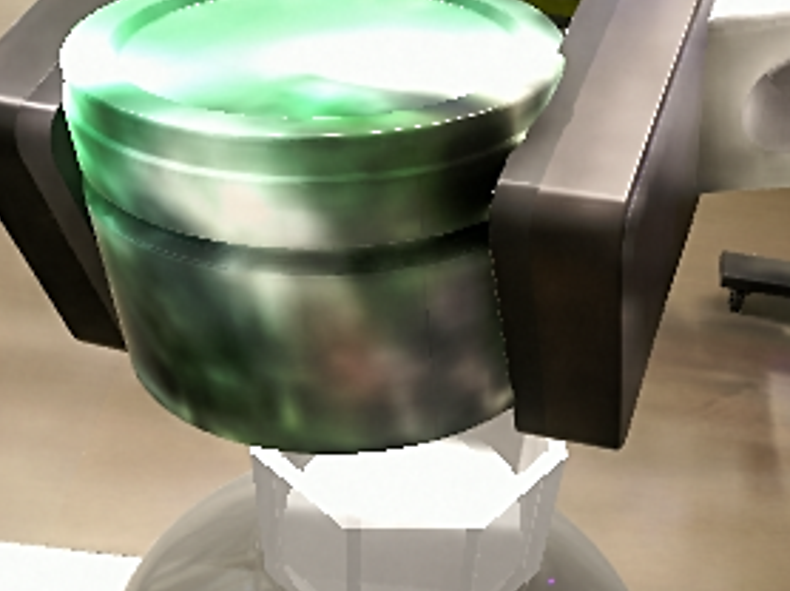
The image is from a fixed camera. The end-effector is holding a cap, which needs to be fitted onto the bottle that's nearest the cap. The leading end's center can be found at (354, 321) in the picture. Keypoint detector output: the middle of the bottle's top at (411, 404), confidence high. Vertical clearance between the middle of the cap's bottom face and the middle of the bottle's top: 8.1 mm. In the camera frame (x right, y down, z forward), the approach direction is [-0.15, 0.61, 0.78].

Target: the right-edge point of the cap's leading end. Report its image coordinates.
(567, 317)

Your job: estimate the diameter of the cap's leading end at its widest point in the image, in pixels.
436 px

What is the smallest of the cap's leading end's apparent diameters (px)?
235 px

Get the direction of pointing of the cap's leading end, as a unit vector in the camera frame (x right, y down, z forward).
[-0.05, 0.76, 0.65]

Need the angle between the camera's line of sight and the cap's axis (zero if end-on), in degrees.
58.0 deg

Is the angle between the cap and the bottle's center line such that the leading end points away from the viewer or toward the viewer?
Toward

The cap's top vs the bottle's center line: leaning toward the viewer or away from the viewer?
Away

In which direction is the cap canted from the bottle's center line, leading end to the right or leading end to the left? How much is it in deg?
Right, 4.9 deg

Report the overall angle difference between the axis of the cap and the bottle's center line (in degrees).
12.8 deg
